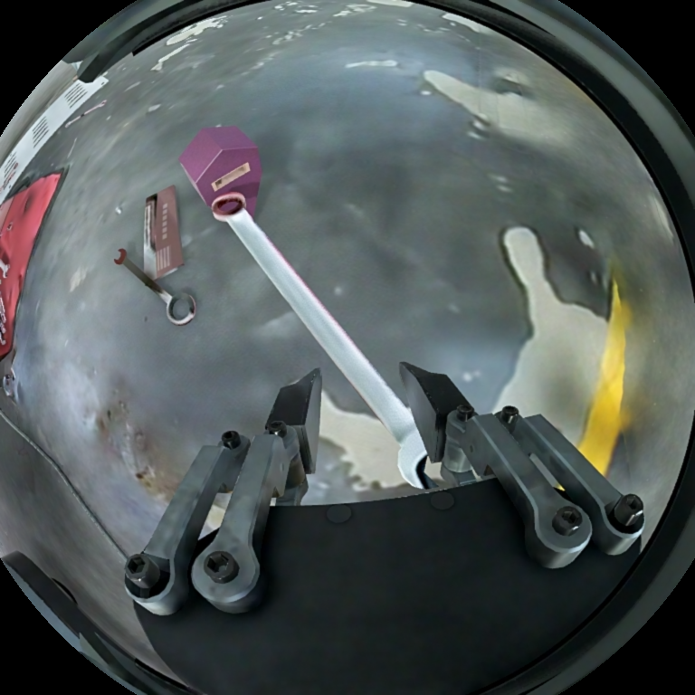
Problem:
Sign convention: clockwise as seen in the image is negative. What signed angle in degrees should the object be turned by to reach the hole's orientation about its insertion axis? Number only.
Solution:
7
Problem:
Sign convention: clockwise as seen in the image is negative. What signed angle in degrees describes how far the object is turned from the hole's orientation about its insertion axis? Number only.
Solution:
-7
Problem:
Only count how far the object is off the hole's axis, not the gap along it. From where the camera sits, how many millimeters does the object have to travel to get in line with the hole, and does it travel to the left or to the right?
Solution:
14 mm, to the right
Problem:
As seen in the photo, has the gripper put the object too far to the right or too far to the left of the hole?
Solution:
It has put it too far to the left.
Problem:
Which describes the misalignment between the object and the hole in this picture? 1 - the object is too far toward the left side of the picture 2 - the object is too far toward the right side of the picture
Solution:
1
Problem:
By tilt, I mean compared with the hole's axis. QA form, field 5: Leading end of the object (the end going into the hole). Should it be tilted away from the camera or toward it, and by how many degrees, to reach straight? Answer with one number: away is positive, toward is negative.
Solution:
-9°
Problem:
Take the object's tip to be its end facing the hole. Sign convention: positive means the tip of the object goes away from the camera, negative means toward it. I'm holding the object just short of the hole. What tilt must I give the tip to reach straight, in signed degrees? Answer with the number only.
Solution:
-9
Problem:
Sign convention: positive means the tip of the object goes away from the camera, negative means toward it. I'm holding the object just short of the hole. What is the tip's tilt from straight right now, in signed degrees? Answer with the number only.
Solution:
9
